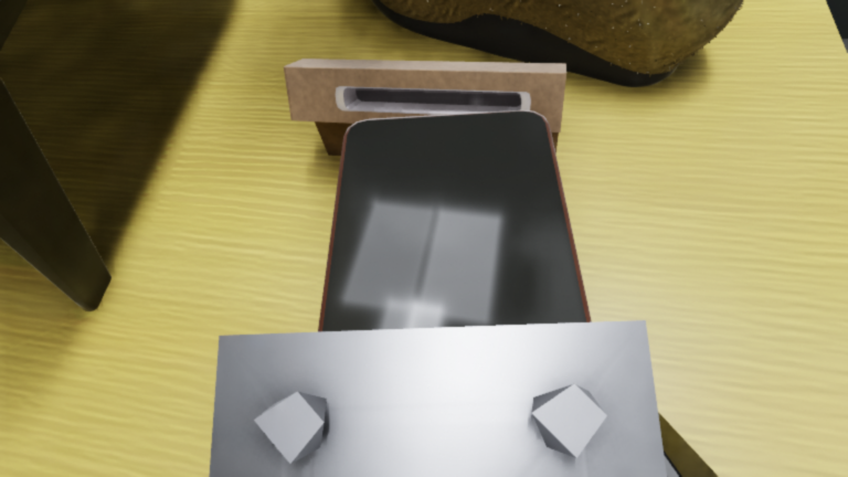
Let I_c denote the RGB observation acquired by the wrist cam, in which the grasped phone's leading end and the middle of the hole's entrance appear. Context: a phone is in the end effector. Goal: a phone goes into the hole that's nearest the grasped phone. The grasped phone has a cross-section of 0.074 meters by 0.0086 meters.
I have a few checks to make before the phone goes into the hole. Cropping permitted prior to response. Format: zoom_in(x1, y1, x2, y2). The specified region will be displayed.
zoom_in(230, 47, 660, 477)
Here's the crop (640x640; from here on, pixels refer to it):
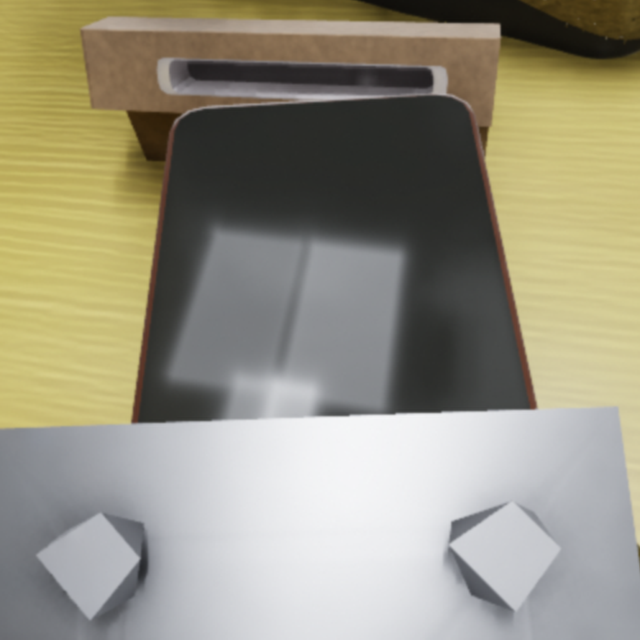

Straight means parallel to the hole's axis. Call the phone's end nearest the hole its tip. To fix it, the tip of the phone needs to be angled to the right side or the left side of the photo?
It needs to be angled to the right side.

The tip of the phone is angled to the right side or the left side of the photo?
It is angled to the left side.

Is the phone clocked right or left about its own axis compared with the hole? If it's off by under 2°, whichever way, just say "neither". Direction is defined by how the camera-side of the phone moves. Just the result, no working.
neither

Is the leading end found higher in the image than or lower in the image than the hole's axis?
lower

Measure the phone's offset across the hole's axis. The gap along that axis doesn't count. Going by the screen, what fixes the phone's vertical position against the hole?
Bring it higher

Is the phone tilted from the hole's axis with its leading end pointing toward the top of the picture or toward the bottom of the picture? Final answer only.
up

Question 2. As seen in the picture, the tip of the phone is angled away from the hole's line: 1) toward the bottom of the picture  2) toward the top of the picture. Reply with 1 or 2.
2
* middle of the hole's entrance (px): (296, 80)
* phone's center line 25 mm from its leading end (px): (322, 182)
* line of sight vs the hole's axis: 18°
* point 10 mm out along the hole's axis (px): (288, 90)
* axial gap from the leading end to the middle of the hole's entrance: 23.8 mm
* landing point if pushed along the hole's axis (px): (336, 85)
